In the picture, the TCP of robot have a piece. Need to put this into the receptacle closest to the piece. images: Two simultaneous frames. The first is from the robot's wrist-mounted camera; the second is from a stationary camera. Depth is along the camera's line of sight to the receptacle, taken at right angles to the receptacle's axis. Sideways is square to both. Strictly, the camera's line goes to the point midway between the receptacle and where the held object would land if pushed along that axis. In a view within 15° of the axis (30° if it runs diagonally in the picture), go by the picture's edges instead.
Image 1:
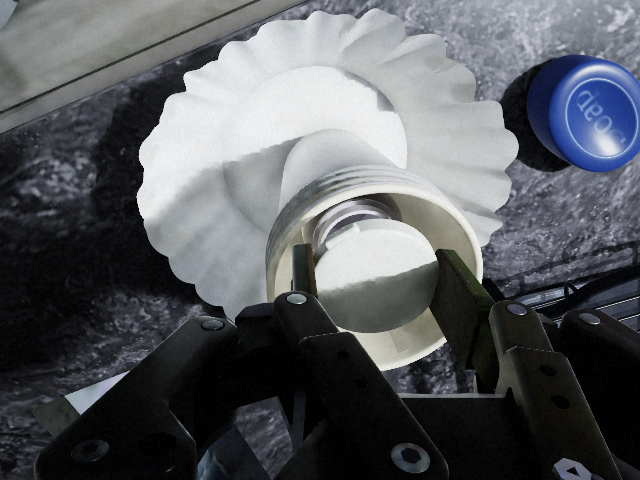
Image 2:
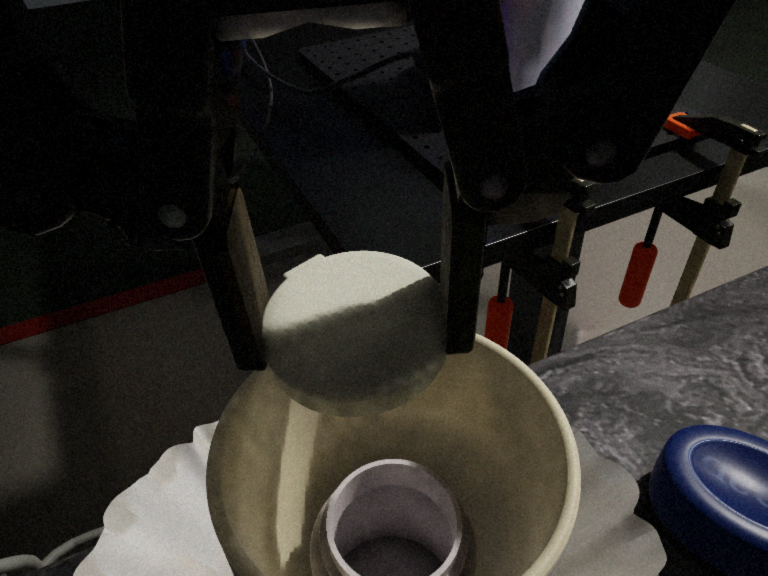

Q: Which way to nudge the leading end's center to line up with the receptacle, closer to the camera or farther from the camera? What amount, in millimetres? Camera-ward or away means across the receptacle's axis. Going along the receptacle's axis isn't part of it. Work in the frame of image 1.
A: Farther, 18.6 mm
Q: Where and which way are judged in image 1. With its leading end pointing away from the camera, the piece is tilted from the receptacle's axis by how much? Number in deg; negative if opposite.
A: -5.7
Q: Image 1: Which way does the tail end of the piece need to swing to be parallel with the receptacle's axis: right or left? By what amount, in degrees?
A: Right, 5.2 degrees
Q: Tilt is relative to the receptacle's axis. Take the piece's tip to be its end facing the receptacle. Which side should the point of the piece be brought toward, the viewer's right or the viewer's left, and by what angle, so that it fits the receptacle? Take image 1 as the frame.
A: The viewer's left, 5.2°
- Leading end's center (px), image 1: (372, 272)
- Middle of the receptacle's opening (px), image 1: (377, 288)
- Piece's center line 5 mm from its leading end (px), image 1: (374, 281)
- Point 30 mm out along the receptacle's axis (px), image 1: (395, 334)
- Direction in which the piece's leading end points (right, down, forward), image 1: [-0.06, -0.55, 0.83]
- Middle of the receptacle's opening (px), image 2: (392, 441)
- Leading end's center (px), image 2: (357, 336)
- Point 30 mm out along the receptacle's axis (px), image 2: (388, 353)
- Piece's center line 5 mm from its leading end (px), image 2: (355, 323)
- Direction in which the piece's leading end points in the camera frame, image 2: [0.07, 0.67, 0.74]
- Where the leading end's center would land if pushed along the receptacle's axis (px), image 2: (362, 385)
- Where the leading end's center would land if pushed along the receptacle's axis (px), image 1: (363, 248)
